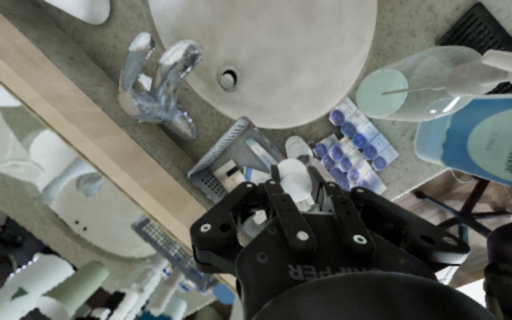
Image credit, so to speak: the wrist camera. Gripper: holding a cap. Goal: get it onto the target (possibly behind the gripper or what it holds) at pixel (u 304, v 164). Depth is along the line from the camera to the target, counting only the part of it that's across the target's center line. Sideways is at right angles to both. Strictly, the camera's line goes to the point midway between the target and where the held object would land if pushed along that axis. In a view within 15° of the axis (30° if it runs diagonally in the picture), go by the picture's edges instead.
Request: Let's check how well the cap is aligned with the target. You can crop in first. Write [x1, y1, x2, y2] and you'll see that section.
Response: [250, 120, 350, 220]
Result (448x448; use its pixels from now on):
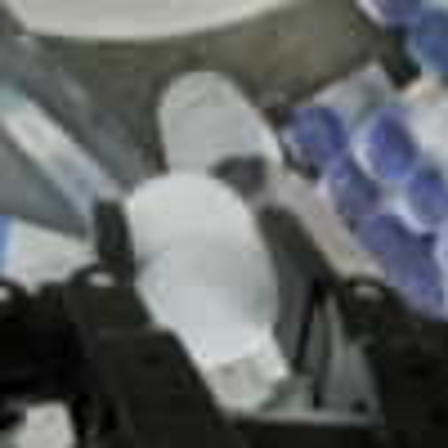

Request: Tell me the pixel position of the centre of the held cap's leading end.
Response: [180, 233]

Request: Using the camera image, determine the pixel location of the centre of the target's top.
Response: [243, 199]

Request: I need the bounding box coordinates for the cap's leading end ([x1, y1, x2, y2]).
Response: [112, 170, 249, 292]

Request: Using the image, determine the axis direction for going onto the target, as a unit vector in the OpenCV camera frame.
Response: [0.12, -0.29, 0.95]

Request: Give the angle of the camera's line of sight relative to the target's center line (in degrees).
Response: 21

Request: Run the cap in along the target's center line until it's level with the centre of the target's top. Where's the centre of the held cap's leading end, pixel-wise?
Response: [174, 207]

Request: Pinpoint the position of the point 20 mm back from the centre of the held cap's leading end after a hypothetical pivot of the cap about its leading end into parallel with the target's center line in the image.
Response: [187, 266]
